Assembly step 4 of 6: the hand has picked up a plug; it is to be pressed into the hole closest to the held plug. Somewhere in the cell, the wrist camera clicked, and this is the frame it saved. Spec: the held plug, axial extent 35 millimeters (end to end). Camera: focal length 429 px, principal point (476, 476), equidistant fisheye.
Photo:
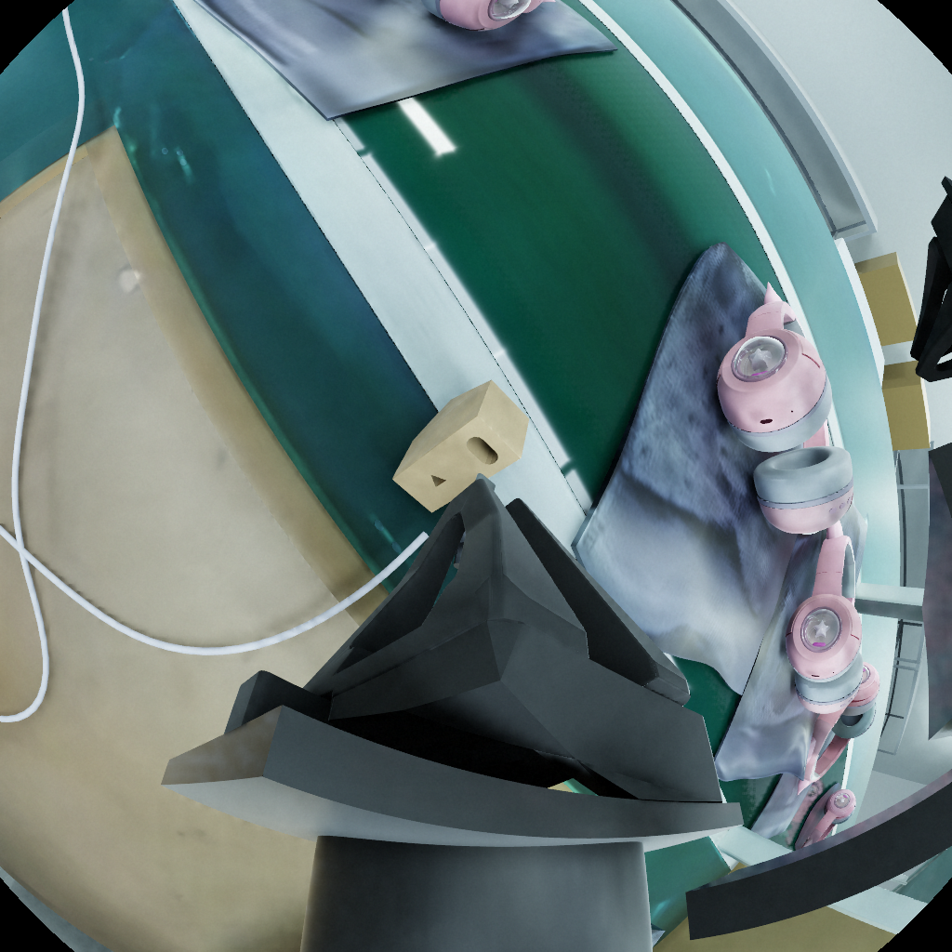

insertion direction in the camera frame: [0.21, -0.64, 0.74]
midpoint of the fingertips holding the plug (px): (487, 501)
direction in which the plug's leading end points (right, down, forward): [0.24, -0.73, 0.64]
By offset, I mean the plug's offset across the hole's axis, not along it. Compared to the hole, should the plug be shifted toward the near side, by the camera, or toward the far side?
Toward the near side, 3.7 mm.
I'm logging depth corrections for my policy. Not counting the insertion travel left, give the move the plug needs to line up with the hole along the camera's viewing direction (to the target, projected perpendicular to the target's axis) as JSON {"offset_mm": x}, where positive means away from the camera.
{"offset_mm": -3.7}
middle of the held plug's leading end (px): (486, 480)
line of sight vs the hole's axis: 38.5°
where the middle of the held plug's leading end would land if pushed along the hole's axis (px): (491, 462)
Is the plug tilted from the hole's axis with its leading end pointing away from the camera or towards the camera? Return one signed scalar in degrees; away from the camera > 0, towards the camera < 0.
-8.5
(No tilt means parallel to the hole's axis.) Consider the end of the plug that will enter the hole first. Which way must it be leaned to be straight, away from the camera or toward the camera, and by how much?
Away from the camera, 8.5°
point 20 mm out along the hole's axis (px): (469, 488)
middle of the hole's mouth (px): (482, 450)
